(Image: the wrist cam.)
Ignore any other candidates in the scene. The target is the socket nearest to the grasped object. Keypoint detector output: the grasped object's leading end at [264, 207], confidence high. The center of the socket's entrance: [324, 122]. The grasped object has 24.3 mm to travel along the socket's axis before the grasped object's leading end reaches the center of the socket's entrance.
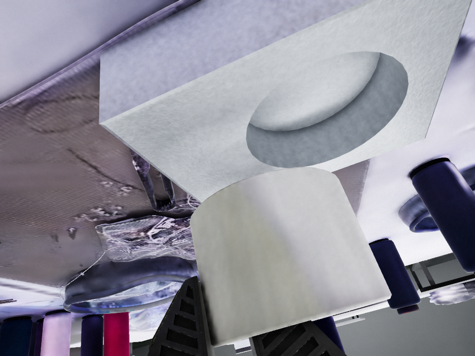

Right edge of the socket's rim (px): [407, 90]
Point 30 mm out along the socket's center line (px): [353, 182]
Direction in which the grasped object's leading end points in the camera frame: [-0.24, -0.85, 0.47]
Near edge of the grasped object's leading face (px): [241, 178]
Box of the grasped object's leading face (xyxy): [190, 165, 338, 236]
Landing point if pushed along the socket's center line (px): [251, 161]
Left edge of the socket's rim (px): [249, 151]
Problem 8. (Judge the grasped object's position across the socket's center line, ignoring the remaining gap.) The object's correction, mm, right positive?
36 mm
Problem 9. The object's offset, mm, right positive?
-36 mm
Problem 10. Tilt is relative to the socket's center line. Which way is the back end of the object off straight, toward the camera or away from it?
Away from the camera, by 2°.
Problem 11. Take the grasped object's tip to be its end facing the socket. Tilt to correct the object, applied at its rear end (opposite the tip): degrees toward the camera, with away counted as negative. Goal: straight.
2°
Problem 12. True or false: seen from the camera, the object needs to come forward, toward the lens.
True
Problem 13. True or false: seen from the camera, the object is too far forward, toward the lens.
False
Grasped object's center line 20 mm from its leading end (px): [278, 252]
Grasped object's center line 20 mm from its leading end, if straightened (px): [277, 252]
